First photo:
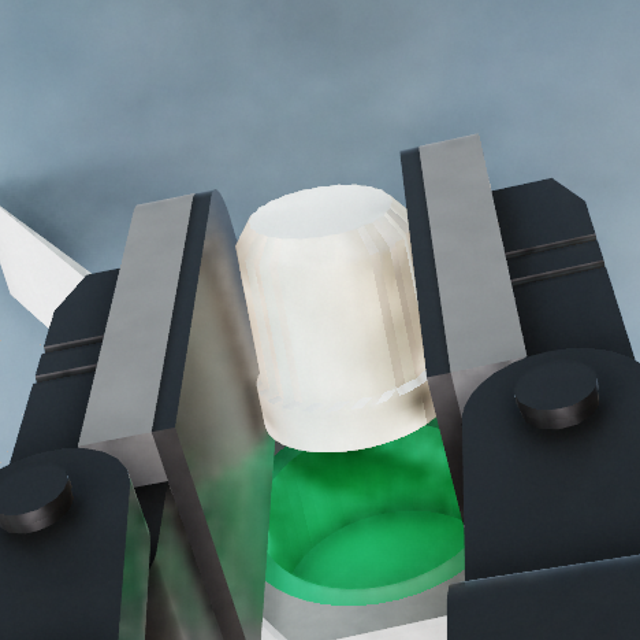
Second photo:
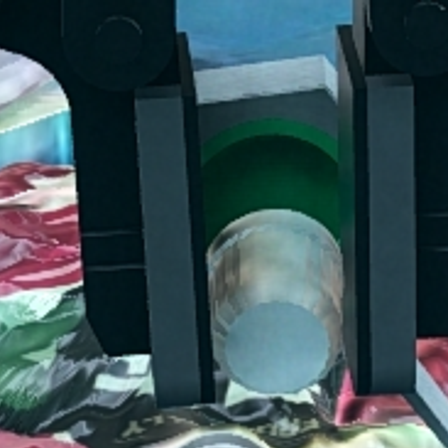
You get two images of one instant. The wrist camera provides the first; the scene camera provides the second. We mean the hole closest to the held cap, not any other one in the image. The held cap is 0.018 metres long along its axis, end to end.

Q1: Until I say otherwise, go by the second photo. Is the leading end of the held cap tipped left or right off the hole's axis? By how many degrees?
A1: 1° left

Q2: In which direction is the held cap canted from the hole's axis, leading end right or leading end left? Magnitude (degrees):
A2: 1° left

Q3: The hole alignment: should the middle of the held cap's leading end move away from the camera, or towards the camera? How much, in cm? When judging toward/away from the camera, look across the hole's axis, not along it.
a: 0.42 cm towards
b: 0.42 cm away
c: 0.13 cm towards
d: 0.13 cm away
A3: a

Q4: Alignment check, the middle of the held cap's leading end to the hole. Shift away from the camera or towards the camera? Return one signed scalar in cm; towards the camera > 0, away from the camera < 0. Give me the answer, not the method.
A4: 0.42

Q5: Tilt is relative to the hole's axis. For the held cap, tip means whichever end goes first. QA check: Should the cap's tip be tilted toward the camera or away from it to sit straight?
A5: The tip should be tilted 13° away from the camera.

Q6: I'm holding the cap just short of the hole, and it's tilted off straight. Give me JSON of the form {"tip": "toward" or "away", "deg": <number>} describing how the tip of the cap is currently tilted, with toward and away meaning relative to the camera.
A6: {"tip": "toward", "deg": 13}

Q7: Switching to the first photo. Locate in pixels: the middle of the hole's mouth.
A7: (375, 501)

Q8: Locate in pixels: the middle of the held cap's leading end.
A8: (358, 405)

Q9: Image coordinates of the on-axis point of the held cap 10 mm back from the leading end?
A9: (338, 297)

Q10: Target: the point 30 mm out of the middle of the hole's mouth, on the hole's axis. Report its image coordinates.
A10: (314, 207)

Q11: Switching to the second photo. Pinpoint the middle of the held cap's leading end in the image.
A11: (272, 269)

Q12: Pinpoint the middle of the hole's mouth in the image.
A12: (269, 217)

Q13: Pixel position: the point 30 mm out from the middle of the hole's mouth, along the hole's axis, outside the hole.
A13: (270, 290)

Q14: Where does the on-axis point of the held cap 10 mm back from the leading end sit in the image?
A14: (274, 313)

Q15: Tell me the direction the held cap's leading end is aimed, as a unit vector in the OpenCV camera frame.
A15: [-0.07, -0.52, 0.85]

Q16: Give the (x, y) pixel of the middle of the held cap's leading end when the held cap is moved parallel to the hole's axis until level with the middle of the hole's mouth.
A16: (272, 252)

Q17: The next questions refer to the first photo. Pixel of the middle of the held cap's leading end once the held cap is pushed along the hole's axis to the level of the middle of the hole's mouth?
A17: (372, 468)

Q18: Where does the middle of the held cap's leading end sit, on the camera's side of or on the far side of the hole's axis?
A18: far side

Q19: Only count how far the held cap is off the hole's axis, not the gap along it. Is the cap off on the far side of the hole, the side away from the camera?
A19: Yes
